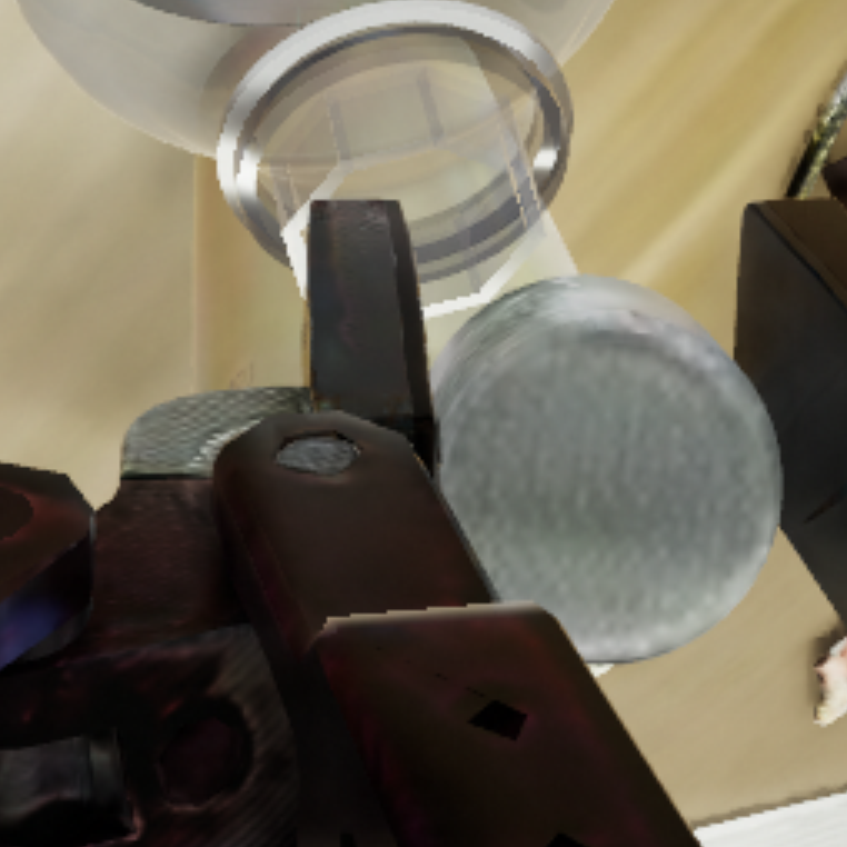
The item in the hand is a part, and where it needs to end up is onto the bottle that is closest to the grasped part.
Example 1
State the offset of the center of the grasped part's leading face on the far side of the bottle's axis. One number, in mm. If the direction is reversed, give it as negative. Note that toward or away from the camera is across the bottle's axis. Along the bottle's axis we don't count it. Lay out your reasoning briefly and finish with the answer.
Leading end at (580, 442), bottle at (416, 234)
Gap along the axis ≈ 14.8 mm
Pushed straight on, it lands at (534, 293)
Its miss has a component of 88.5 px away from the camera
Scale that way ≈ 8.39 px/mm
Offset = 88.5 / 8.39 = 10.5 mm
Answer: 10.5

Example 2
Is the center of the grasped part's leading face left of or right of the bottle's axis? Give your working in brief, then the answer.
Leading end at (580, 442), bottle at (416, 234)
Gap along the axis ≈ 14.8 mm
Pushed straight on, it lands at (534, 293)
Its miss has a component of 98.5 px right
Scale that way ≈ 12.56 px/mm
Offset = 98.5 / 12.56 = 7.8 mm
Answer: Right

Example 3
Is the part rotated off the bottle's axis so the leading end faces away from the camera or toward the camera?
Away

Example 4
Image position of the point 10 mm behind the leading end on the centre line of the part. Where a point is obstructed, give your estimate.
(609, 499)

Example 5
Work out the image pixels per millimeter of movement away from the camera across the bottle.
8.7

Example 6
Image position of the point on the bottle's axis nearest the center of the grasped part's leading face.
(454, 384)
